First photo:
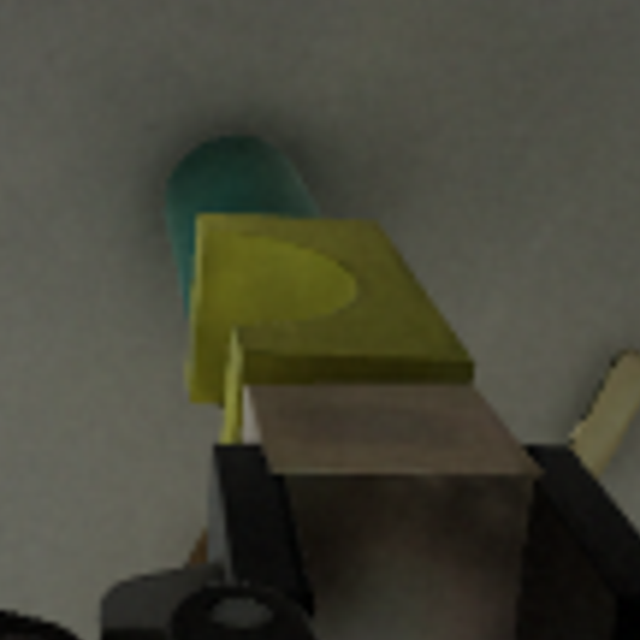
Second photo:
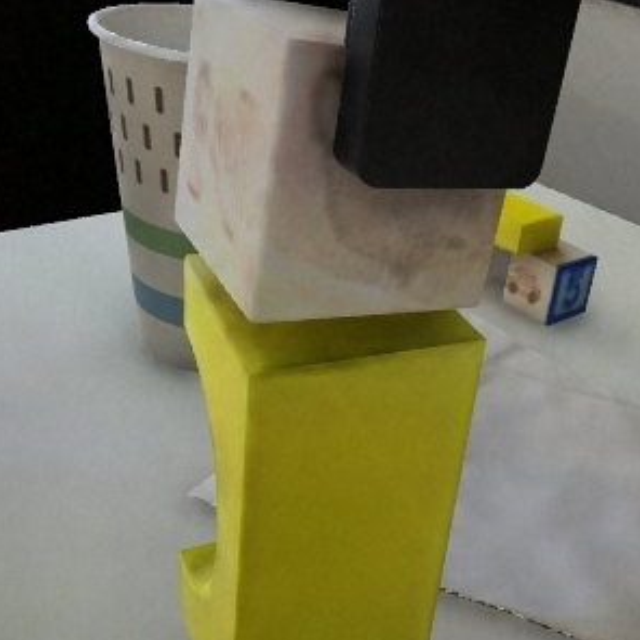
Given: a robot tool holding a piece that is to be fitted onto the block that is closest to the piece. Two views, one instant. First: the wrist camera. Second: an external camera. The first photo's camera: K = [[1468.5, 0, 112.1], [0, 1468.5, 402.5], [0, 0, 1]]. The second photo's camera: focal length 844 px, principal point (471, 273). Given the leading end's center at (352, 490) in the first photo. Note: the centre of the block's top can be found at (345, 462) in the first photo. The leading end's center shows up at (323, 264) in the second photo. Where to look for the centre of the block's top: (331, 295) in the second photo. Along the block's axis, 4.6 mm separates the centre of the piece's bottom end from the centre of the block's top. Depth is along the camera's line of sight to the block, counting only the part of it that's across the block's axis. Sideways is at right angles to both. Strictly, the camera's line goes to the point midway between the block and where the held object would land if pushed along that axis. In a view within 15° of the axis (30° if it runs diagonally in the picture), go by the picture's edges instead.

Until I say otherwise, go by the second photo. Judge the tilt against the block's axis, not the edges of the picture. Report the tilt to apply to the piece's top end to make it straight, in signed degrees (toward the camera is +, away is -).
+3°

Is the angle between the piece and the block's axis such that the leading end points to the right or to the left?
Left
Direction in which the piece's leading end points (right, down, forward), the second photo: [-0.21, 0.91, 0.36]

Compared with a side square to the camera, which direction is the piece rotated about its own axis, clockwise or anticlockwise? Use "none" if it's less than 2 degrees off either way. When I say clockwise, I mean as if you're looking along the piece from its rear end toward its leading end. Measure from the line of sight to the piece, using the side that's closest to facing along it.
Anticlockwise

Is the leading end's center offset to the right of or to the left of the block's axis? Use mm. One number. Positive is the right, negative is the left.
-1.3

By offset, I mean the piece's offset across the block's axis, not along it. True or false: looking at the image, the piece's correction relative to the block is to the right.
True
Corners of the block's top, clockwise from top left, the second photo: (182, 254), (389, 240), (490, 339), (248, 374)
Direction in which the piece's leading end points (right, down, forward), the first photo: [-0.02, -0.33, 0.94]

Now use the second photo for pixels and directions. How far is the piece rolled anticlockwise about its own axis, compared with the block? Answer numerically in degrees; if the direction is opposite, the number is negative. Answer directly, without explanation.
3

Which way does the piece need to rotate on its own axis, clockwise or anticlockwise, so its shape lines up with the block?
Clockwise
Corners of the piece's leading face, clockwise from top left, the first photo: (242, 382), (475, 382), (456, 592), (235, 593)
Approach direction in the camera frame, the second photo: [-0.16, 0.90, 0.41]

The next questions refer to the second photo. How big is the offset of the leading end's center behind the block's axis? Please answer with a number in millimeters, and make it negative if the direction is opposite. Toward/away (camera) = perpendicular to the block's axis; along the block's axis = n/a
-0.9

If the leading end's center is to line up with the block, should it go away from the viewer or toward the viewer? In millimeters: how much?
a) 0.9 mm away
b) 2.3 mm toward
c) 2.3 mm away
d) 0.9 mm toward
a

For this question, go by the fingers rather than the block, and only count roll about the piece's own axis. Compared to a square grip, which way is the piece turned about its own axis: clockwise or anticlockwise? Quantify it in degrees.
0 degrees
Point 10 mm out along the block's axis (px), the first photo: (360, 499)
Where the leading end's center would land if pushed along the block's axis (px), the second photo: (320, 297)
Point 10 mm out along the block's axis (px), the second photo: (338, 221)
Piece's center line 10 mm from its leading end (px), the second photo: (335, 186)
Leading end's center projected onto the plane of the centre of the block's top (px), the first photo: (346, 473)
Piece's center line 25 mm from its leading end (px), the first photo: (392, 579)

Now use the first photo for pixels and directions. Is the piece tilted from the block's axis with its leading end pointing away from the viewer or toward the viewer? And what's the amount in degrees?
Away, 4 degrees

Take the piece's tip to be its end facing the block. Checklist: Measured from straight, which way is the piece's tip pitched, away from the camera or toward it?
The tip is pitched 4° away from the camera.
